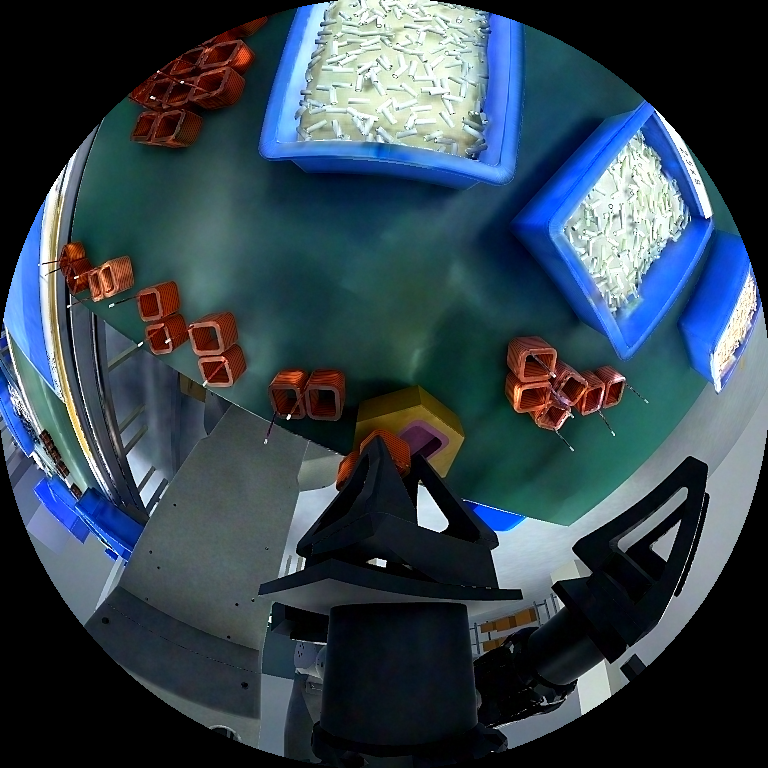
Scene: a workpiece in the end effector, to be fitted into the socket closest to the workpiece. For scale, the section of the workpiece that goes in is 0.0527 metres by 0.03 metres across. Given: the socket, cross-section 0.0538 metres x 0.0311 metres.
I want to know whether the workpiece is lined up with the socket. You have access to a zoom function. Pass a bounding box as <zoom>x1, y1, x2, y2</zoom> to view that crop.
<zoom>240, 300, 480, 540</zoom>
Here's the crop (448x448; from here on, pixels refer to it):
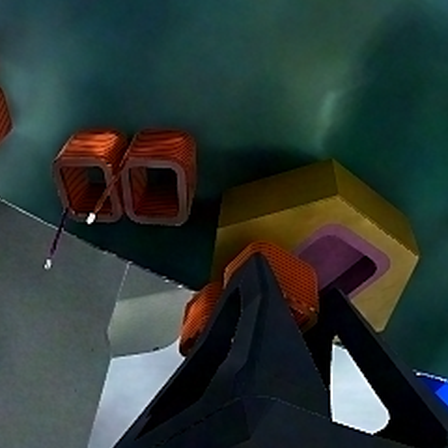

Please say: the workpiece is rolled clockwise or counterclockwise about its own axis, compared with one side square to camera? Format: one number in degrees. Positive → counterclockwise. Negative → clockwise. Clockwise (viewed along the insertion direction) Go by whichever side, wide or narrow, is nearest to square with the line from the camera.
-36

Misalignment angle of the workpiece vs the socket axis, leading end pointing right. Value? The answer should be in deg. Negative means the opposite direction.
-1

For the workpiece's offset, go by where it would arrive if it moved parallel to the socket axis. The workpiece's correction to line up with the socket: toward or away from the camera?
Away

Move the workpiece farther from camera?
Yes

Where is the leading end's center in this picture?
(248, 292)

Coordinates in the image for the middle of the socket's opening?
(309, 287)

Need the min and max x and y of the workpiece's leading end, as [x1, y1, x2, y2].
[179, 234, 322, 339]

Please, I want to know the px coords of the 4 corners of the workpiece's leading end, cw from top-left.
(179, 309), (259, 234), (322, 272), (238, 339)

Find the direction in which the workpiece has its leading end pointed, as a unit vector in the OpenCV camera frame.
[0.00, -0.52, 0.86]

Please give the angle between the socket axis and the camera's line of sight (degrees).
46°

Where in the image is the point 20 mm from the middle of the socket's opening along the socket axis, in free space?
(311, 324)

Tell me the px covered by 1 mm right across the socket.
2.5

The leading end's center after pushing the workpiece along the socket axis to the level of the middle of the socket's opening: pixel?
(248, 278)
